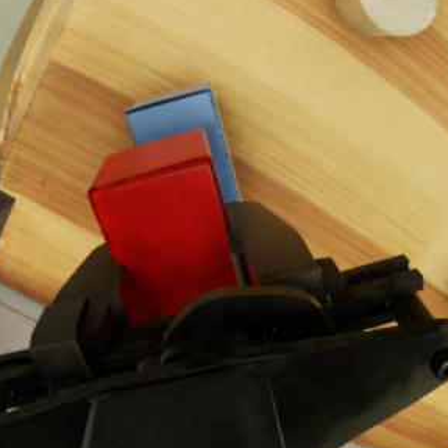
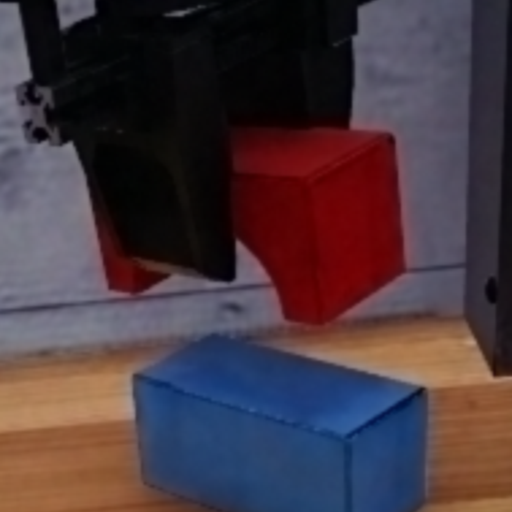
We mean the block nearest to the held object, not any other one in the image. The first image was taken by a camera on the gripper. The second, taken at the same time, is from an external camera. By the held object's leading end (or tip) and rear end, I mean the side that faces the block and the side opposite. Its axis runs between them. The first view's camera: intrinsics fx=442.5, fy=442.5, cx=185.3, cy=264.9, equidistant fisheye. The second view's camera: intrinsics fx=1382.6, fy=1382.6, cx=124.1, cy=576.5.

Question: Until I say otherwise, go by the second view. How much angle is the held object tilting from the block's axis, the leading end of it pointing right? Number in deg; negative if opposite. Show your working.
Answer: Leading end at (251, 281)
20 mm back along its center line: (238, 190)
If it were straight, that would be at (246, 189)
The difference has a component of 8.2 px left
At about 4.85 px/mm, that's 8.2 / 4.85 = 1.7 mm
Its rear end leans asin(1.7 / 20) = 5° that way, so its leading end points right
So: 5

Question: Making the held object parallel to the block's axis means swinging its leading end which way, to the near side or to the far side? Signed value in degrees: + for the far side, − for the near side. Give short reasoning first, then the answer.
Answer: If it were straight, the held object would be seen about 70° from end-on
It's seen about 69° from end-on
Its rear end leans 70 - 69 = 1° to the near side, so its leading end points to the far side
So: -1

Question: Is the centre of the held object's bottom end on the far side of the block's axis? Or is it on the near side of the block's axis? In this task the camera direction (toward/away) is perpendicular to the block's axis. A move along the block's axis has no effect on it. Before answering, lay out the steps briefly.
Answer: The second view: leading end at (251, 281), block at (274, 379)
The first view: leading end at (183, 234), block at (191, 185)
Let g be the gap along the axis, d the offset away from the second view's camera, and s the offset to the right in the second view
s ≈ -3.8 mm
In the second view it looks 21.1 mm out along the axis: 0.91 g + 0.41 d = 21.1
In the first view it looks 14.9 mm out along the axis: 0.31 g + 0.85 d - 0.42 s = 14.9
Solving: g = 19.3 mm, d = 8.6 mm
So: Far side

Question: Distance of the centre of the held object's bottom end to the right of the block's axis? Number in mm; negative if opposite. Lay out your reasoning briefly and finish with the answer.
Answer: Leading end at (251, 281), block at (274, 379)
Gap along the axis ≈ 19.4 mm
Pushed straight on, it lands at (256, 365)
Its miss has a component of 17.2 px left
Scale that way ≈ 4.58 px/mm
Offset = 17.2 / 4.58 = 3.8 mm
So: -3.8
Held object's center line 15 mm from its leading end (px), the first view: (183, 258)
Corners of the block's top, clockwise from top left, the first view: (122, 111), (210, 86), (253, 255), (175, 272)
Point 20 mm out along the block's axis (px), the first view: (188, 207)
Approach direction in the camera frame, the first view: [0.06, -0.48, 0.88]
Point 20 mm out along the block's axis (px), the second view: (269, 291)
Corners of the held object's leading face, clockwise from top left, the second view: (106, 290), (191, 243), (409, 272), (323, 328)
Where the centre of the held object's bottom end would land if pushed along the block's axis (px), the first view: (186, 211)

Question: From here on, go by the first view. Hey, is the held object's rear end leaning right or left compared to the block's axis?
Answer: Right

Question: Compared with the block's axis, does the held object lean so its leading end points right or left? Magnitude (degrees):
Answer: 5° left

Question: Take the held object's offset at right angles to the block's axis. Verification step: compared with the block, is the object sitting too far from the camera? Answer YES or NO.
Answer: YES

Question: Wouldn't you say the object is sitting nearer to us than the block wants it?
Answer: No
